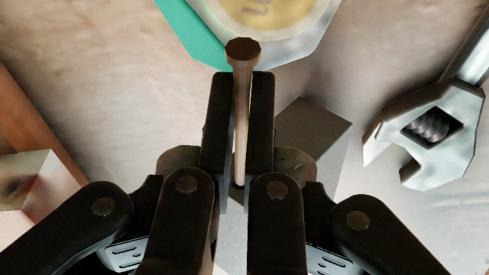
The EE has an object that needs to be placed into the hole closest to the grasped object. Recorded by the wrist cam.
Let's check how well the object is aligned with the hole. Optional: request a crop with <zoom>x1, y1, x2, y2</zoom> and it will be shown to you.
<zoom>180, 110, 280, 210</zoom>
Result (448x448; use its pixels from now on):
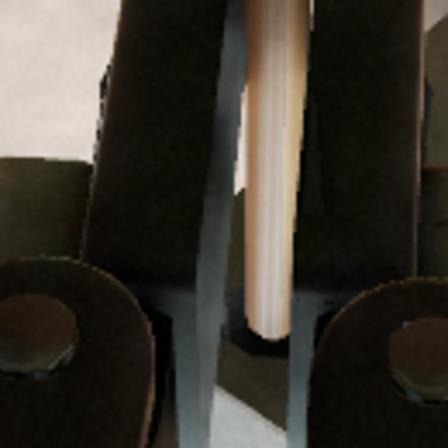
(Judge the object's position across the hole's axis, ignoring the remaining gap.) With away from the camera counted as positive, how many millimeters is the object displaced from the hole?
-3.4 mm
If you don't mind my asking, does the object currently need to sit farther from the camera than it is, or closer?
farther
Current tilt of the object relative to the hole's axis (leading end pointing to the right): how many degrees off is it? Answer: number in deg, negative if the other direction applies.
0
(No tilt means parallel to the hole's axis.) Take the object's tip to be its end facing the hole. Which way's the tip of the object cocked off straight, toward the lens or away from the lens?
Away
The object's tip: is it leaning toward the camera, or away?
away
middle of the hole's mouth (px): [273, 316]
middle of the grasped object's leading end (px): [272, 342]
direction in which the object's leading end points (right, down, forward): [-0.01, 0.61, 0.79]
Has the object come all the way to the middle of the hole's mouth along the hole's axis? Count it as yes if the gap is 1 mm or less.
yes
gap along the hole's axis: 0.6 mm
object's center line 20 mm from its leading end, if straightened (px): [277, 184]
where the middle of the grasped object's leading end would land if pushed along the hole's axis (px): [272, 346]
